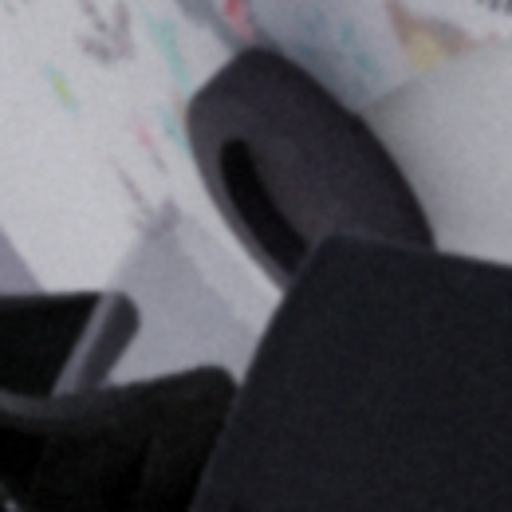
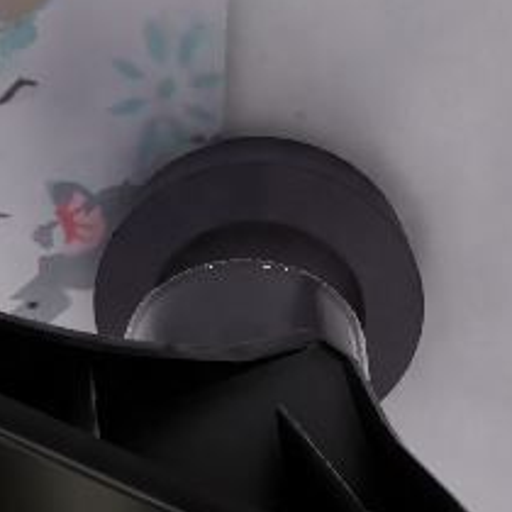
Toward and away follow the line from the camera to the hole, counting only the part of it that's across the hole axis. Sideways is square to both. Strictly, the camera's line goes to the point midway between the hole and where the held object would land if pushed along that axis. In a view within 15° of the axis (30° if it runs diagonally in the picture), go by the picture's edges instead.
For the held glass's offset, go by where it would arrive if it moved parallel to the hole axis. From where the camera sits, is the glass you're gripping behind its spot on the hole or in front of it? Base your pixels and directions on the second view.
In front
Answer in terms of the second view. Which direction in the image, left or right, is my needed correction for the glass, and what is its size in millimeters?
Right, 3.0 mm
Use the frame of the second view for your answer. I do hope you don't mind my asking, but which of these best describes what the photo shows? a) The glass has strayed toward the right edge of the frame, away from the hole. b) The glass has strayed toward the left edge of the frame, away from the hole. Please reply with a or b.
b
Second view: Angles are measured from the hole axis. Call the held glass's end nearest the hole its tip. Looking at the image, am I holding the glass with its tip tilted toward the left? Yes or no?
Yes
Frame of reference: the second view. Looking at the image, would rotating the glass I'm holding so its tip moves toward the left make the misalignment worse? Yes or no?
Yes
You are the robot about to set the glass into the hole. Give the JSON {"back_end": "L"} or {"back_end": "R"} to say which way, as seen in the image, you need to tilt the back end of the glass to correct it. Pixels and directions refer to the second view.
{"back_end": "L"}
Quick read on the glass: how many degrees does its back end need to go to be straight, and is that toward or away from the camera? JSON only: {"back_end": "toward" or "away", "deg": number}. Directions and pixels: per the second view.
{"back_end": "toward", "deg": 7.1}
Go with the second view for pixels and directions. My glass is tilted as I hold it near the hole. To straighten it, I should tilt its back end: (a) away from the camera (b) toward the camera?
b
